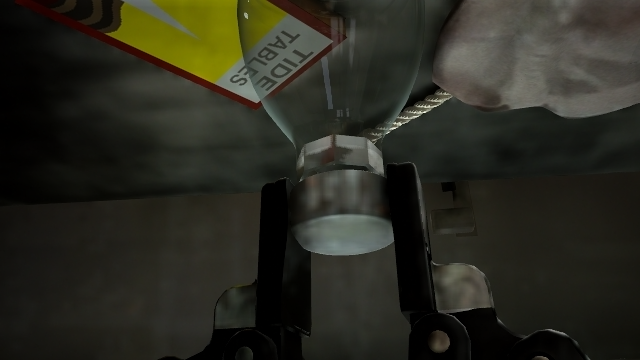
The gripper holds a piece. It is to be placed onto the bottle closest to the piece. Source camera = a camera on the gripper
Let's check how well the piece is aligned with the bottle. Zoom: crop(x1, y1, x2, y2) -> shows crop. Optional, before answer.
crop(270, 120, 430, 280)
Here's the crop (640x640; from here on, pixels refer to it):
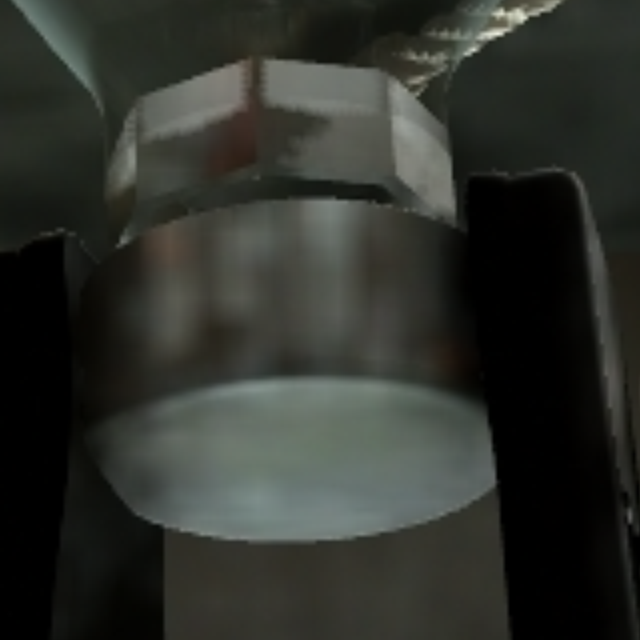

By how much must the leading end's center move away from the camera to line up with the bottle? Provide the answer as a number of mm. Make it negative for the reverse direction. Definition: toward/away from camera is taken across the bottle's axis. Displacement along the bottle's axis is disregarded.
3

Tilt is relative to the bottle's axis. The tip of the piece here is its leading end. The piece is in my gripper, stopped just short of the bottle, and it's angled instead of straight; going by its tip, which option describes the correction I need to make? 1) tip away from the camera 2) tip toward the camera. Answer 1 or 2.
2

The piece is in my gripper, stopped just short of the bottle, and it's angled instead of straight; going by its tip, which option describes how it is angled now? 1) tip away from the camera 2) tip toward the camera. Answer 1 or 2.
1
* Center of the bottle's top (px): (280, 249)
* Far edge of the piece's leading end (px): (298, 397)
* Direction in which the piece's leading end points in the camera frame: [-0.02, -0.87, 0.49]
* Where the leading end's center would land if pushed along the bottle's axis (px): (290, 230)
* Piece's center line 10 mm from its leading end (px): (300, 440)
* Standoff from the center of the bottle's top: 6 mm

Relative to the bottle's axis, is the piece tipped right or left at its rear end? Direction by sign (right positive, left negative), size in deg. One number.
0
